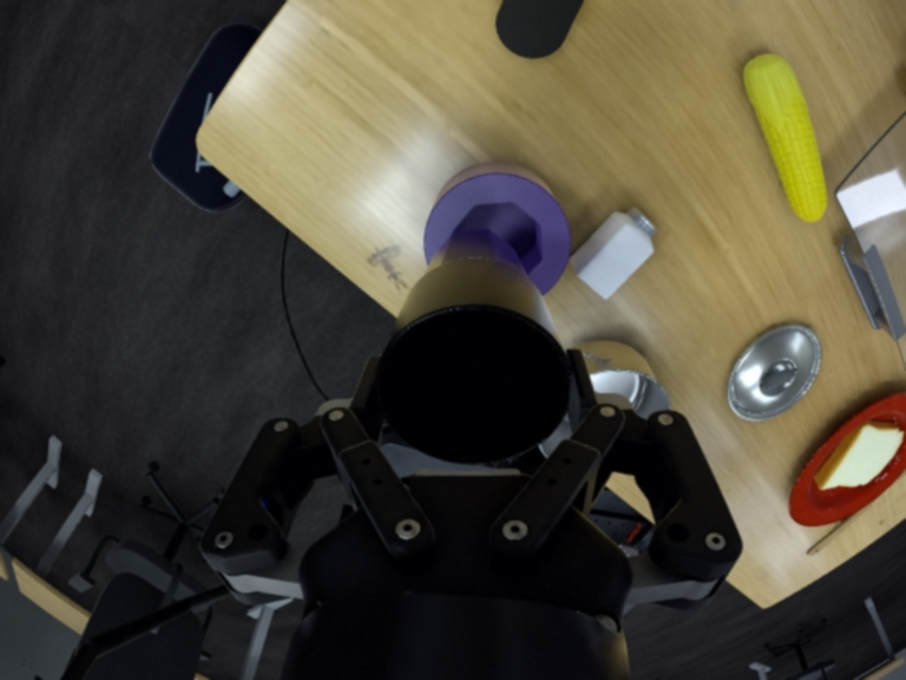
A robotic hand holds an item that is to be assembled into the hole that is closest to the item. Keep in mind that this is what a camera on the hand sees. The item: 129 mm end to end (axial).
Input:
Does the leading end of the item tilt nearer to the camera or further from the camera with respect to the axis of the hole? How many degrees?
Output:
0.7° further
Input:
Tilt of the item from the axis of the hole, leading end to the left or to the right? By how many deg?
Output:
0.6° left
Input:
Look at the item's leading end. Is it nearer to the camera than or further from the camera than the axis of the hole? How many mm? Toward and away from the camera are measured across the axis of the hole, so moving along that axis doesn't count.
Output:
2.8 mm further
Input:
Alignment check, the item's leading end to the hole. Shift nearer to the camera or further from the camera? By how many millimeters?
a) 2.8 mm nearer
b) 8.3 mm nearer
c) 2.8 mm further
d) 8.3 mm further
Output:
a
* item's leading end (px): (475, 268)
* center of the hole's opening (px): (497, 246)
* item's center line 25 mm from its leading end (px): (474, 284)
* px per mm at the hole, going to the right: 1.5
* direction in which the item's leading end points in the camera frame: [0.04, -0.51, 0.86]
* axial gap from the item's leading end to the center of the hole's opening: 31.8 mm
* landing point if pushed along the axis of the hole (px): (475, 250)
